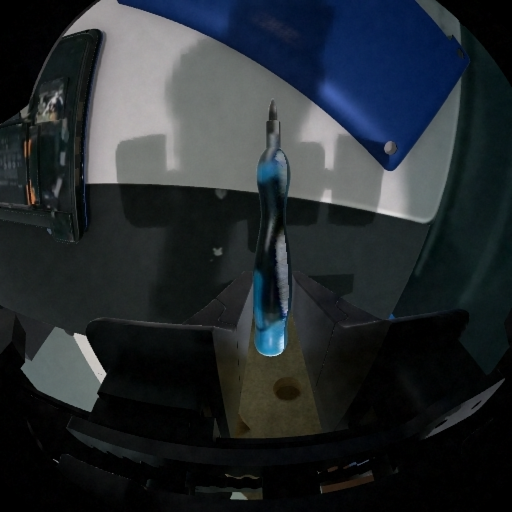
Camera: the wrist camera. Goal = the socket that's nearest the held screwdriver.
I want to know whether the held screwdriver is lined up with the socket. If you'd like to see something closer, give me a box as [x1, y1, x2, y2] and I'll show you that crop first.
[170, 220, 420, 470]
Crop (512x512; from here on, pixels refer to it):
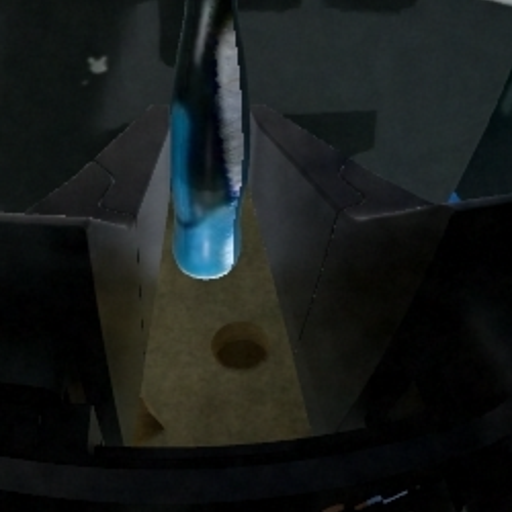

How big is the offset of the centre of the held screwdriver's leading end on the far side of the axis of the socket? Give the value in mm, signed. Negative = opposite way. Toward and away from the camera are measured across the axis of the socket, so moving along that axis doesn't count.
6.4

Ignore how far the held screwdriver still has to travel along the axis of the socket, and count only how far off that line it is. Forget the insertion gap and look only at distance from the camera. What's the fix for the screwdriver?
Move it toward the camera.

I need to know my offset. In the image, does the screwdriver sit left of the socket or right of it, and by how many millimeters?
Left of it, 7.1 mm

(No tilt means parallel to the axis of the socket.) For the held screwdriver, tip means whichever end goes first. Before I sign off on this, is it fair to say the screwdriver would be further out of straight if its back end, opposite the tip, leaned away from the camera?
Yes

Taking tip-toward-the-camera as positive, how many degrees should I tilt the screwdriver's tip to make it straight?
-12 degrees

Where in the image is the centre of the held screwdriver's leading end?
(205, 265)

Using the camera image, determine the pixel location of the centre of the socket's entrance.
(240, 344)

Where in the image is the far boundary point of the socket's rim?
(237, 321)

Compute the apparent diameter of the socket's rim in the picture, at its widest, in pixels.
59

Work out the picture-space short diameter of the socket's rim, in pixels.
49

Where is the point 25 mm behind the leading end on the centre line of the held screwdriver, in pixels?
(208, 182)

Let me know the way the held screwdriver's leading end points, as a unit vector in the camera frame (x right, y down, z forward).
[0.00, 0.96, 0.28]

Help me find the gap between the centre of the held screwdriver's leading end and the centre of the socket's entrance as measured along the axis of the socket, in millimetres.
34.3

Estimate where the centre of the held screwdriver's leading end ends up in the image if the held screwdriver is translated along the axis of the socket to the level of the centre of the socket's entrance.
(215, 330)
